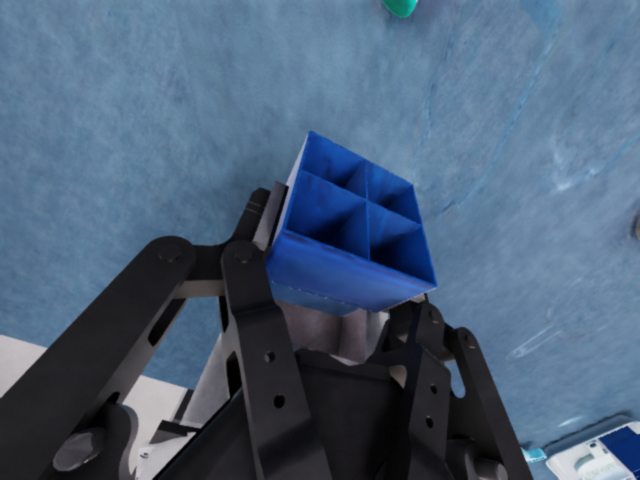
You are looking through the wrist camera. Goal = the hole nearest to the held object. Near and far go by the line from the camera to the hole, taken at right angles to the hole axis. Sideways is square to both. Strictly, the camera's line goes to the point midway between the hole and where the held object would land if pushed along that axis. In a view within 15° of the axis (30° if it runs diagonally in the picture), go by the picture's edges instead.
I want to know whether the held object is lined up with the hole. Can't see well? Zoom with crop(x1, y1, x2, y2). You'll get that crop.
crop(130, 200, 390, 460)
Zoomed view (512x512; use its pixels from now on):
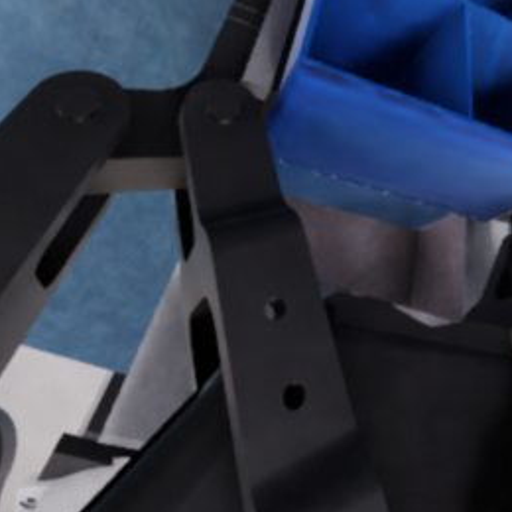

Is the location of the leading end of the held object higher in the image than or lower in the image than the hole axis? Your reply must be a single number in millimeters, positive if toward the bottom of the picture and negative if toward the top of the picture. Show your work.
Leading end at (358, 120), hole at (378, 181)
Gap along the axis ≈ 3.3 mm
Pushed straight in, it lands at (354, 125)
Its miss has a component of 57.3 px toward the top of the picture
Scale that way ≈ 3.15 px/mm
Offset = 57.3 / 3.15 = 18.2 mm
Answer: -18.2

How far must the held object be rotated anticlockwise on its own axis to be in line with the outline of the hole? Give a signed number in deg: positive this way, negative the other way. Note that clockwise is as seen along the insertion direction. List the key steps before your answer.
Across its leading end, its midline runs from (268, 89) to (438, 147)
Matched to the hole, that would run from (270, 84) to (437, 153)
So it's rolled about 4° anticlockwise
Answer: -4

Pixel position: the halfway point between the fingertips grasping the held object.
(412, 47)

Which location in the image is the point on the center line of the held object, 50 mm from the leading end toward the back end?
(443, 26)

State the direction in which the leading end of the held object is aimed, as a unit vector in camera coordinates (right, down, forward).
[-0.43, 0.52, 0.74]

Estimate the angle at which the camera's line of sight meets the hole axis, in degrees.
33 degrees

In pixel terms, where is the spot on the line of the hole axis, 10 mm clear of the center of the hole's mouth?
(393, 169)

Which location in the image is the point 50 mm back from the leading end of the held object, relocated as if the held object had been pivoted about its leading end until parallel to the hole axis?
(440, 24)

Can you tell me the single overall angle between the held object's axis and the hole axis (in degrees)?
1 degree
